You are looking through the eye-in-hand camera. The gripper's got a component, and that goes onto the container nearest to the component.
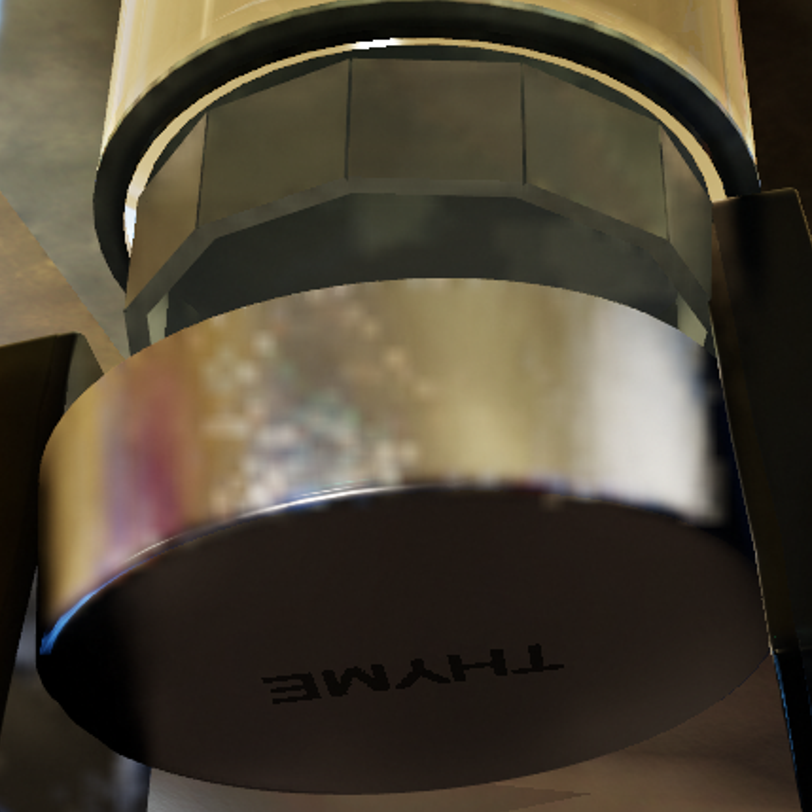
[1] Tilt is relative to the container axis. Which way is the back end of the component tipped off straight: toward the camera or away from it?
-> The back end is tipped away from the camera.

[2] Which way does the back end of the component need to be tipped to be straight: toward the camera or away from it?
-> The back end needs to be tipped toward the camera.

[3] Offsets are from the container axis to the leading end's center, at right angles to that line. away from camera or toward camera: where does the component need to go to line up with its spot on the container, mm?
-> toward camera, 3.2 mm

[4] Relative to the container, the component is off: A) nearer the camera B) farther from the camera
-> B

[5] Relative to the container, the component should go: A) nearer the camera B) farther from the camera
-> A

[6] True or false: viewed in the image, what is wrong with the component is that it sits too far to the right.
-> False

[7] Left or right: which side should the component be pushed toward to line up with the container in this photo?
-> right

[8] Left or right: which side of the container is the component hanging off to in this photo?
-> left

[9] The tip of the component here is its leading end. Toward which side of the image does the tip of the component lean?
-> Left
